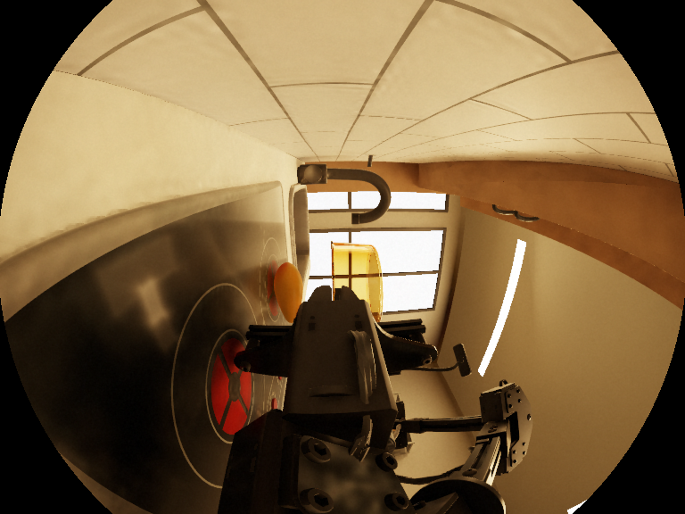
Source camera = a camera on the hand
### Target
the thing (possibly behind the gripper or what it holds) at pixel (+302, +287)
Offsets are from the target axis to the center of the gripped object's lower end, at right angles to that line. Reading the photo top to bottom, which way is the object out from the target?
Toward the bottom

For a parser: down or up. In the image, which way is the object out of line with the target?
down

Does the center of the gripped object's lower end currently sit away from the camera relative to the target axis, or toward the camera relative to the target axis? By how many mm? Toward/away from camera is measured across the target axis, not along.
Hard to tell from this view: probably between 20.0 mm toward and 10.0 mm away. I'd look again from closer, or from another side.

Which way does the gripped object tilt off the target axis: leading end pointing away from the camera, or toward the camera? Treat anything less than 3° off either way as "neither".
neither
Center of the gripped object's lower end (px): (332, 288)
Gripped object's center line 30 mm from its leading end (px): (365, 287)
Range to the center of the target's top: 21.2 cm
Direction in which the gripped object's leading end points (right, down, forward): [-1.00, 0.03, -0.05]
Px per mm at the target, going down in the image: 1.1
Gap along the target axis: 26.5 mm
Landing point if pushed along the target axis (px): (302, 289)
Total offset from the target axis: 2.5 mm
